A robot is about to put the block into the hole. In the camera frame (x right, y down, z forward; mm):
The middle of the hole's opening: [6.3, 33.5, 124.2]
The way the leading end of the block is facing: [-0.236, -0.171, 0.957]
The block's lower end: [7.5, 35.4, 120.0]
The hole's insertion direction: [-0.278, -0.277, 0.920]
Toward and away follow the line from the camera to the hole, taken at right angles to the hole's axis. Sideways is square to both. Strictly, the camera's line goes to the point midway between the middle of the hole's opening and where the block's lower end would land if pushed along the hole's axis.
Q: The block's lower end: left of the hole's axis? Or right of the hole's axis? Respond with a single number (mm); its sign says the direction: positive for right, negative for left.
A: -0.4
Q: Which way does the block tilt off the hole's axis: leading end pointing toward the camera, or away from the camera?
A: Away
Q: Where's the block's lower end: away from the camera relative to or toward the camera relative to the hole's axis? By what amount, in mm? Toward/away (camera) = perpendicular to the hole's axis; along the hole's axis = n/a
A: Away, 0.5 mm
